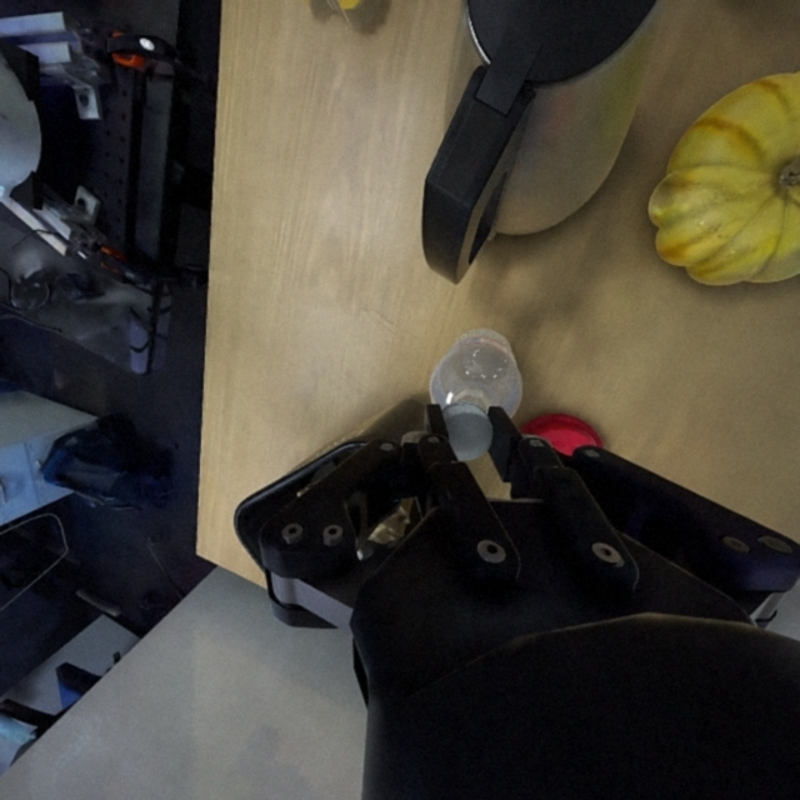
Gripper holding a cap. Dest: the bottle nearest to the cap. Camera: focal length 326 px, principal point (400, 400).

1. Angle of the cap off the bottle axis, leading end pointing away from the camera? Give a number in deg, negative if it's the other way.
-2
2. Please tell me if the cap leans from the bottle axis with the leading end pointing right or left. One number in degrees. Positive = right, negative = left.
-15
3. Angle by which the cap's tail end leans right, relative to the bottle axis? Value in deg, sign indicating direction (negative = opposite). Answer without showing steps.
+15
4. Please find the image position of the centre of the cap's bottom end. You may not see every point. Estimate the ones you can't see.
(461, 426)
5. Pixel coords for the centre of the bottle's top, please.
(470, 411)
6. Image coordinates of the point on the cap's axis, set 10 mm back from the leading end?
(464, 435)
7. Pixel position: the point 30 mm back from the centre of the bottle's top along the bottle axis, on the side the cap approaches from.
(465, 431)
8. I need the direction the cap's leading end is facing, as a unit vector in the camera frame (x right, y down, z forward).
[0.01, -0.37, 0.93]
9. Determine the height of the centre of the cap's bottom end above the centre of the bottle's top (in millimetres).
20.4 mm
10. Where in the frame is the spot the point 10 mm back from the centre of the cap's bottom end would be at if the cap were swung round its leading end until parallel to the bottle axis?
(459, 433)
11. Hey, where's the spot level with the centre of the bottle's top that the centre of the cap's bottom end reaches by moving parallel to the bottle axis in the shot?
(464, 413)
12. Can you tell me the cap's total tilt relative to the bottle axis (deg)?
15°
